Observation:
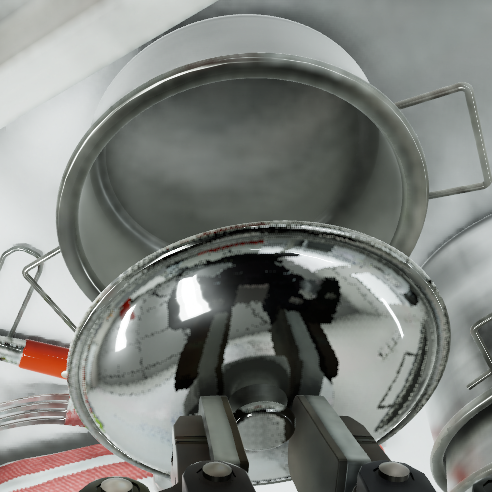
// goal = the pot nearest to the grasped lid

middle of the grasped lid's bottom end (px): (252, 374)

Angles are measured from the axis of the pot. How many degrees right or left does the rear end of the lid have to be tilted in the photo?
3.1° left.

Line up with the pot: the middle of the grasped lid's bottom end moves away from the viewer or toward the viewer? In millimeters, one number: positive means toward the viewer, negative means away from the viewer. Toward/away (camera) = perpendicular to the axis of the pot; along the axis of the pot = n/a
15

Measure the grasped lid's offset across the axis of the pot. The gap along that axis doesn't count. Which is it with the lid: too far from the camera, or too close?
Too far from the camera, 15 mm.
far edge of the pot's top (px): (247, 353)

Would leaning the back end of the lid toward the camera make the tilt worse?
Yes

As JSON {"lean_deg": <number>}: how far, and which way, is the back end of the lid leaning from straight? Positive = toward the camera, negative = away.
{"lean_deg": 4.0}
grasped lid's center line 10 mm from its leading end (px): (257, 404)
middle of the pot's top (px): (236, 236)
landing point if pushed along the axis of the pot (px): (243, 276)
